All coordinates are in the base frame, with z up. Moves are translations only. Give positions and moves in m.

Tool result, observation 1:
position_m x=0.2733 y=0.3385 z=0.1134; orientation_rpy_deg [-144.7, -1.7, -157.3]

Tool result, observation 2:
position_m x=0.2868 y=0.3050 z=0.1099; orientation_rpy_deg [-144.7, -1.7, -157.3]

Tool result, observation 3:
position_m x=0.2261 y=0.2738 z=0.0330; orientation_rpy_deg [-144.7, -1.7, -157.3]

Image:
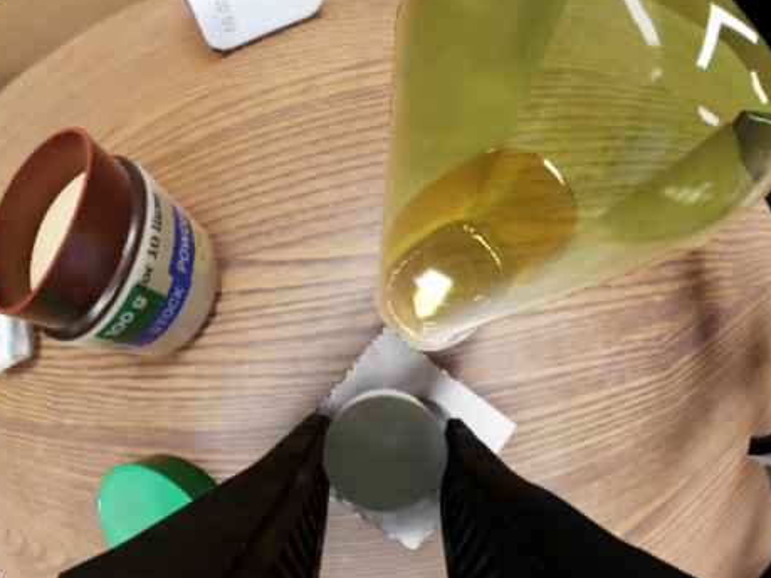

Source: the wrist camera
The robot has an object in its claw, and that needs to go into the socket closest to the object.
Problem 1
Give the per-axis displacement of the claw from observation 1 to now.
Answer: x=-0.0472 y=-0.0647 z=-0.0804
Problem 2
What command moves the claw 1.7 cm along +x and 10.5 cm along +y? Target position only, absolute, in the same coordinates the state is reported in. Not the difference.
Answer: x=0.2431 y=0.3788 z=0.0330
